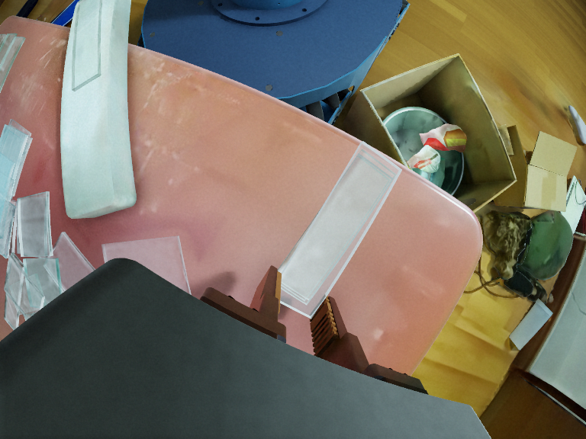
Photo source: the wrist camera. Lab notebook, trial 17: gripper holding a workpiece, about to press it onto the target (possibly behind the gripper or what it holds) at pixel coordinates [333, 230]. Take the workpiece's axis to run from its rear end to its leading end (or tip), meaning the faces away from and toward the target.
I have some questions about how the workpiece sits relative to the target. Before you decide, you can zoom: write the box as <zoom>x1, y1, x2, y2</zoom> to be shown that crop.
<zoom>170, 110, 410, 350</zoom>
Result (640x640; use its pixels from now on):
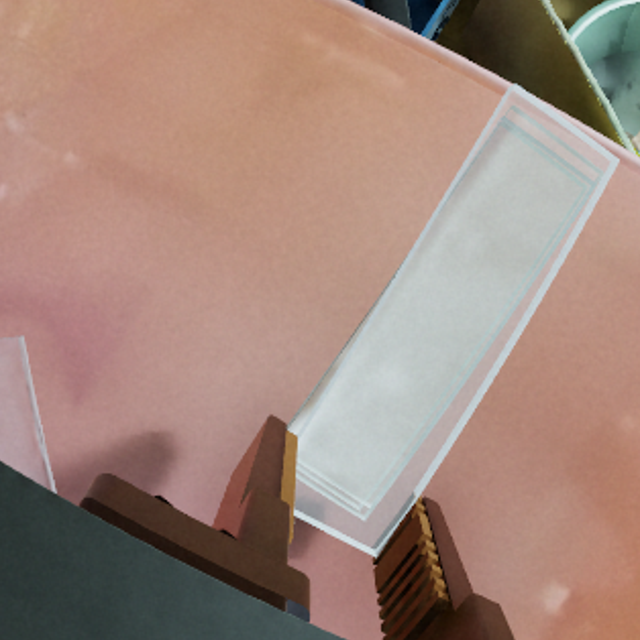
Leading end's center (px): (444, 323)
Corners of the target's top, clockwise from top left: (502, 113), (598, 184), (365, 523), (264, 459)
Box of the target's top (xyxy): [264, 113, 598, 523]
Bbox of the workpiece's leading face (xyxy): [261, 87, 611, 549]
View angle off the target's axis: 10°
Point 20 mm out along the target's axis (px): (452, 329)
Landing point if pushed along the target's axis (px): (436, 319)
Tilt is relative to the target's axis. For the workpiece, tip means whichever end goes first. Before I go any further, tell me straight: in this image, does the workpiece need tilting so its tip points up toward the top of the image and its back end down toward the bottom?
No
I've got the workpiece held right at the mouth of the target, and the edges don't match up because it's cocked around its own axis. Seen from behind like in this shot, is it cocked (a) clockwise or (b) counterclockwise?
b
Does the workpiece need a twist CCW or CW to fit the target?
It needs a 3° twist CW.
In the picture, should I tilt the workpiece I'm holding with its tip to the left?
No
